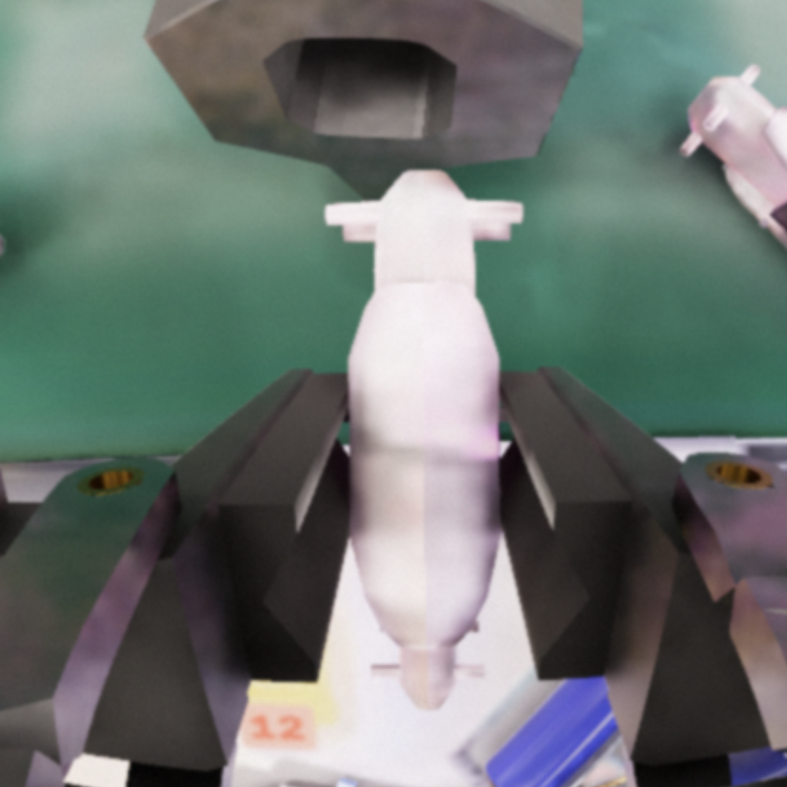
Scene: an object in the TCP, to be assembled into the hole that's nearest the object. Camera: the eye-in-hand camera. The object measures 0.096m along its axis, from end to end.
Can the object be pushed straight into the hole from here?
No. Swing the object's tail end 6 degrees left and 9 degrees closer to the camera, pivoting on its leading end. Shift the object 12.5 mm left and 2.0 mm closer to the camera. Then push it straight in.
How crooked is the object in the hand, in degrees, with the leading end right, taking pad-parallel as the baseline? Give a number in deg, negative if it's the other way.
0
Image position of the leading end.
[425, 180]
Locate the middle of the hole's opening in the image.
[363, 93]
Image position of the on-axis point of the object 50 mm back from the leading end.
[426, 468]
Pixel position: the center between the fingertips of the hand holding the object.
[425, 433]
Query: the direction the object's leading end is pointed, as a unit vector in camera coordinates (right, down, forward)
[0.00, -0.98, -0.21]
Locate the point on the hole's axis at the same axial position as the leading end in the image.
[352, 168]
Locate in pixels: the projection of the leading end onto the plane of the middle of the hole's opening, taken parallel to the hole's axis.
[433, 106]
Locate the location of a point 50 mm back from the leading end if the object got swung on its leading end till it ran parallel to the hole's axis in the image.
[399, 473]
